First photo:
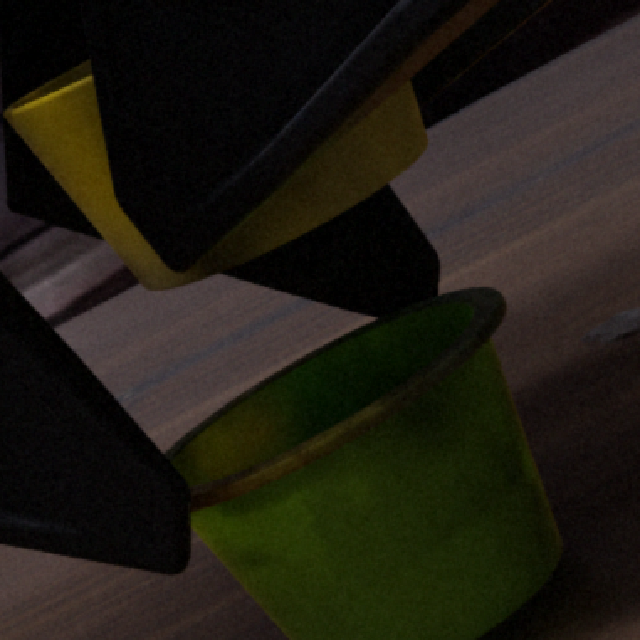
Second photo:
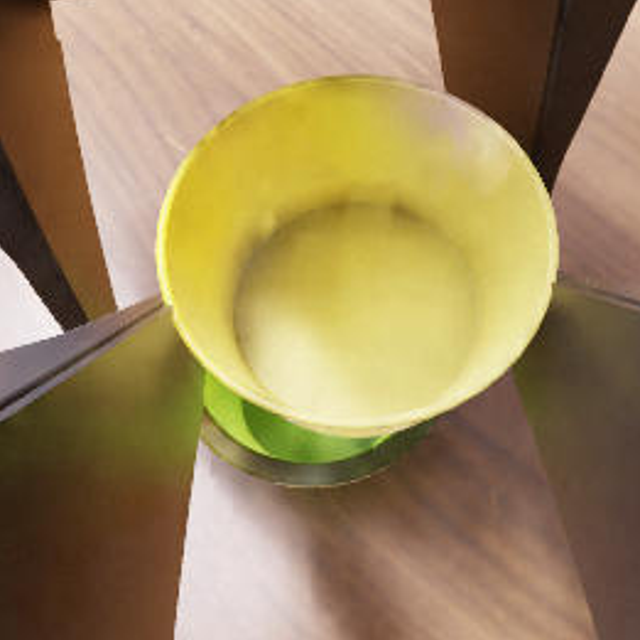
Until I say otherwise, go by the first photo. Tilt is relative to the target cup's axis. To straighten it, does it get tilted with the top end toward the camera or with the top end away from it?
Top away
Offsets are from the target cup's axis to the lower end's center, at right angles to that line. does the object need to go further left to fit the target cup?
yes
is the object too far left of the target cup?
no
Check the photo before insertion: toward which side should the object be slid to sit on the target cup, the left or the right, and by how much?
The left, 8.3 mm
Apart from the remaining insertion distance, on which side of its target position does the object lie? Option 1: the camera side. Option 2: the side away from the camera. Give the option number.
2
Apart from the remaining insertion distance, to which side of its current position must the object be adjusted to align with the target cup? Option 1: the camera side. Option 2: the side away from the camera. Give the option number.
1
